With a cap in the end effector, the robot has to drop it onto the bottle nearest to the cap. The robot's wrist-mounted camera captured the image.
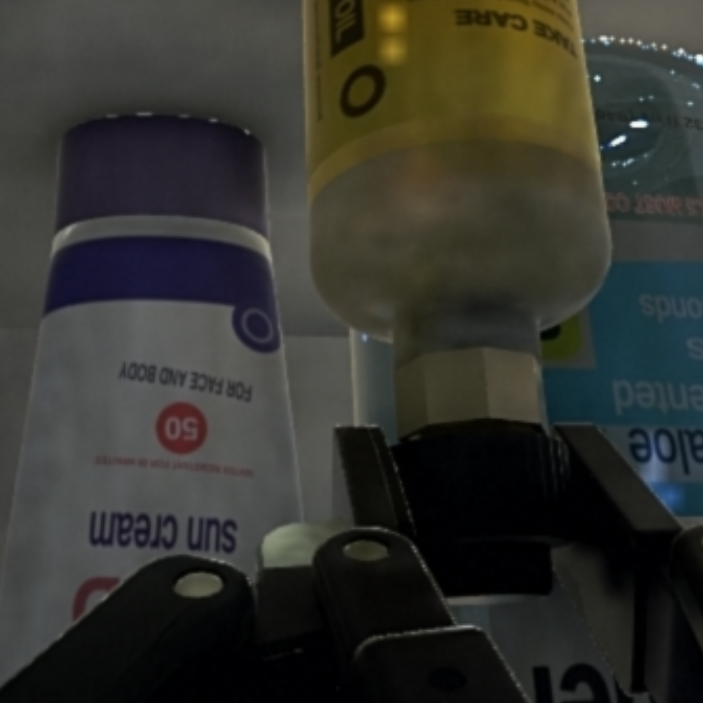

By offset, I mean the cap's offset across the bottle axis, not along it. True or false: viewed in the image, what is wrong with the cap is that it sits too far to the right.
False

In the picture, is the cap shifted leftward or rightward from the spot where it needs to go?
It's shifted leftward.

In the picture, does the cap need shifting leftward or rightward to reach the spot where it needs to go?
It needs shifting rightward.

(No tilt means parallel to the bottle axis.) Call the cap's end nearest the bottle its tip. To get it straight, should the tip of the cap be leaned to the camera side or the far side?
Lean it 3° to the far side.

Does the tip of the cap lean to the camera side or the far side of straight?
It leans to the camera side, by 3°.

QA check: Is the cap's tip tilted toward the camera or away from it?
The tip is tilted 3° toward the camera.
